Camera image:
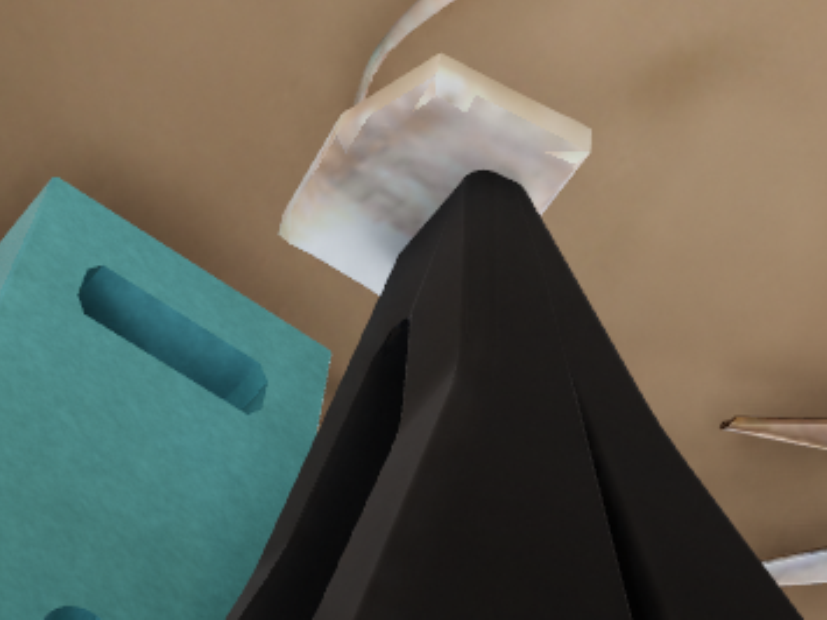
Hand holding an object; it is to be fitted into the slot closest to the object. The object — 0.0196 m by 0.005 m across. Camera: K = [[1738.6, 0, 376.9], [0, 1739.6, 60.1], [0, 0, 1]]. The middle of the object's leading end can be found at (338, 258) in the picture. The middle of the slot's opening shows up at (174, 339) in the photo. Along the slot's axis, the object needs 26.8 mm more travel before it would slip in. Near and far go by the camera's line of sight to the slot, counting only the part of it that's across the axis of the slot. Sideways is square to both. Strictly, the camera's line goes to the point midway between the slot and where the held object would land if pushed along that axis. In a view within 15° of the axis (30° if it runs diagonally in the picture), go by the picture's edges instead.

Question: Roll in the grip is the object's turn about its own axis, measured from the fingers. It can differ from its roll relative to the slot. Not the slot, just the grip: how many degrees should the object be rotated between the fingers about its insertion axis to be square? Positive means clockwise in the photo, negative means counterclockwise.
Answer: -3°
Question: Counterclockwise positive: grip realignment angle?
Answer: +3°
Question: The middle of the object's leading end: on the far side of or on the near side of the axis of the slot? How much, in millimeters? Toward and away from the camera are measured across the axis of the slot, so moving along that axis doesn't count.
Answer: near side, 9.0 mm
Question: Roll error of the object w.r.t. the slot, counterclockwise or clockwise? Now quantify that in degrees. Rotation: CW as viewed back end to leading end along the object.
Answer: counterclockwise, 5 deg
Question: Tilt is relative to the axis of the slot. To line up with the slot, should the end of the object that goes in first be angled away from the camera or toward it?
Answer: toward
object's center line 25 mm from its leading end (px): (513, 113)
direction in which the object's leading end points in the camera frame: [-0.58, 0.54, 0.61]
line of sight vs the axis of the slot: 51 deg
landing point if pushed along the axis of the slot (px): (178, 424)
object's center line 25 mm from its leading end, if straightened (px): (513, 76)
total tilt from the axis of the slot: 11 deg
